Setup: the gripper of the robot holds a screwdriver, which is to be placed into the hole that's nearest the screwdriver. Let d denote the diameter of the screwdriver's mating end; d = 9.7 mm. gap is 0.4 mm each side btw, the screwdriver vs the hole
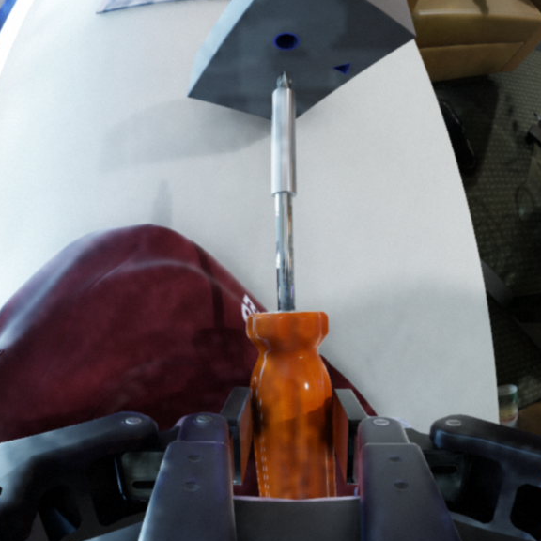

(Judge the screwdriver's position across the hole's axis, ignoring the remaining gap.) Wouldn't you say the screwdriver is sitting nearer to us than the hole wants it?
No
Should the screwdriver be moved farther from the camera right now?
No
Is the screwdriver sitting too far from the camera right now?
Yes
